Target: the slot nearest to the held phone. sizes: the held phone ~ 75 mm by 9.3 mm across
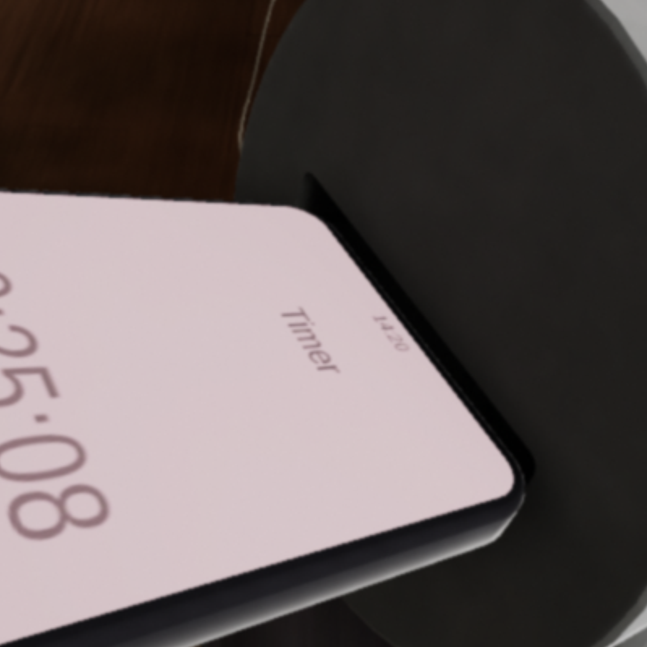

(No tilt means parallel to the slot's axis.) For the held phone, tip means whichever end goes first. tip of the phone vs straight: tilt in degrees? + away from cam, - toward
+2°
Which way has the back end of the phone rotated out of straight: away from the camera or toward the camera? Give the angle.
Toward the camera, 2°
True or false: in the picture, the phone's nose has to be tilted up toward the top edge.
True
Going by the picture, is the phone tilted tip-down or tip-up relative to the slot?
tip-down
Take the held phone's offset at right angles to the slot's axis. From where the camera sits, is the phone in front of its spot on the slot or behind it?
in front
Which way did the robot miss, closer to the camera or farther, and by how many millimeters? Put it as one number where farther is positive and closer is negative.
-4.7 mm
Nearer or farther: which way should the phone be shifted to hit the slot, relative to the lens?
Farther
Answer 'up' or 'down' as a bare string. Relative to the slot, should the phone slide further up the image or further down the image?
up
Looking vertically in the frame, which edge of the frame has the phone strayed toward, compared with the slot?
The bottom edge
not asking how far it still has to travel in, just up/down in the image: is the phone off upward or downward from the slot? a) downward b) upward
a
